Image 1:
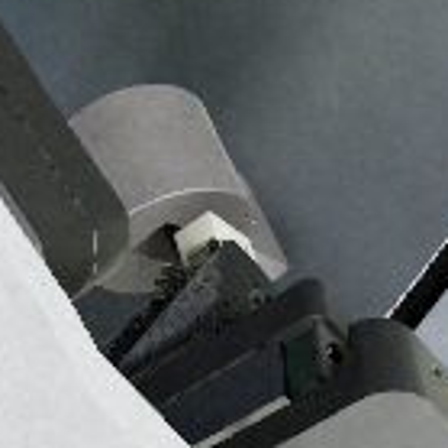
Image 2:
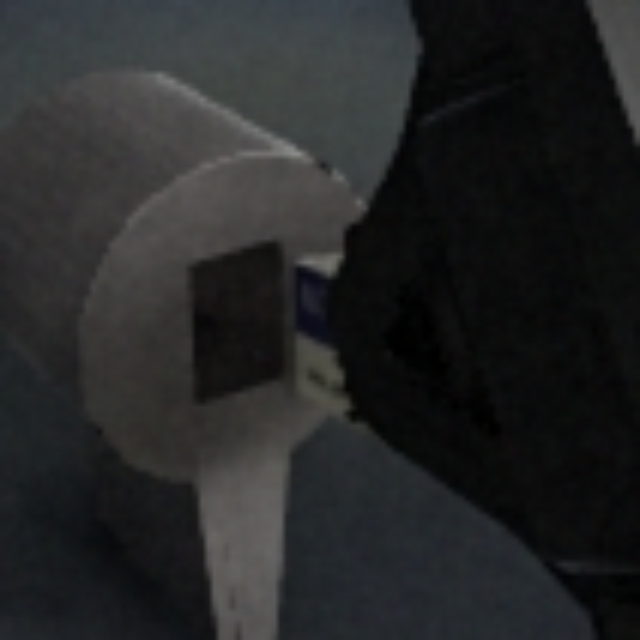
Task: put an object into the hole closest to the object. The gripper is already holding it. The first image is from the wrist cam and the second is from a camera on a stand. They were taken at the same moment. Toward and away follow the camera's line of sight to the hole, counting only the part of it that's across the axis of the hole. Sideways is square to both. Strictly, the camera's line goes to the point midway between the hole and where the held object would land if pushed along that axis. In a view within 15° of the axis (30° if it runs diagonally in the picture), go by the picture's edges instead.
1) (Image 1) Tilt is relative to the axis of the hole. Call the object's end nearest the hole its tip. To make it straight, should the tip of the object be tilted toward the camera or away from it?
The tip should be tilted 8° toward the camera.

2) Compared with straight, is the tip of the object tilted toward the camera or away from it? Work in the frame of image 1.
The tip is tilted 8° away from the camera.

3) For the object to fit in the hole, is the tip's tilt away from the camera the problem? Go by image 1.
Yes

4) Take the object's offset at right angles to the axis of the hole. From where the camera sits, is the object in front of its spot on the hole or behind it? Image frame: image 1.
in front

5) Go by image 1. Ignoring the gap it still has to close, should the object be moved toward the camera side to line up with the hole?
No

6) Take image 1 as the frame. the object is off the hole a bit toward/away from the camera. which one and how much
toward, 4.3 mm

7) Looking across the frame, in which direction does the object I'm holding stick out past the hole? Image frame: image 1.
To the right.

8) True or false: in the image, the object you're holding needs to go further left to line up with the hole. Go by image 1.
True

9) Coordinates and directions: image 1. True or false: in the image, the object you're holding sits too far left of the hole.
False

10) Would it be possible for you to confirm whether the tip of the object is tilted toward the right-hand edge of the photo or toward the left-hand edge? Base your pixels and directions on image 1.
It is tilted toward the right-hand edge.

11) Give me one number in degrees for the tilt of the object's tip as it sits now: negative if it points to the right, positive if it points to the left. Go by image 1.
-5°

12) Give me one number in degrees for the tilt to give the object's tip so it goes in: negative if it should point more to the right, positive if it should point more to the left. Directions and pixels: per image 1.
+5°

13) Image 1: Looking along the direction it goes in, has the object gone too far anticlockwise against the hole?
No
